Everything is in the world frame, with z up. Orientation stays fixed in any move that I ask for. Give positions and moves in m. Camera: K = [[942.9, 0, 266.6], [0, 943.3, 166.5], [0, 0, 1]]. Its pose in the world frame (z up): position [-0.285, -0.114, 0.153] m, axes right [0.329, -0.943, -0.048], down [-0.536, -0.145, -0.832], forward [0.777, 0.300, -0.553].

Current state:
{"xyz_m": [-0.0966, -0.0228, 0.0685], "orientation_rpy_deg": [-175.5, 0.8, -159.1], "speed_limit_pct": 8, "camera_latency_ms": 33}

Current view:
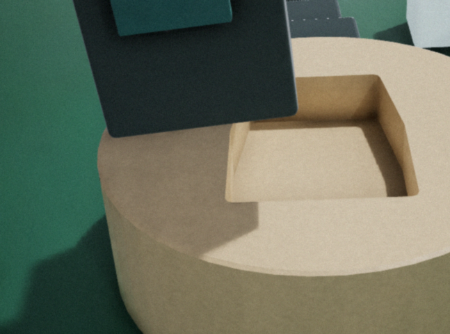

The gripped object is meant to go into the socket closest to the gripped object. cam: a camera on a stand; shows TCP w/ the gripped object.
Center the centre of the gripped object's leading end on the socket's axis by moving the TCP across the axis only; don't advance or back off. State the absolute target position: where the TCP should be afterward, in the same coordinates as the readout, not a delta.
[-0.0821, -0.0485, 0.0685]
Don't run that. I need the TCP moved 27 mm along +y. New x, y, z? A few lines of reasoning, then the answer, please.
Now at [-0.0966, -0.0228, 0.0685]
Move by [0.0000, 0.0270, 0.0000]
x: -0.0966 + 0.0000 = -0.0966
y: -0.0228 + 0.0270 = 0.0042
z: 0.0685 + 0.0000 = 0.0685
Answer: [-0.0966, 0.0042, 0.0685]
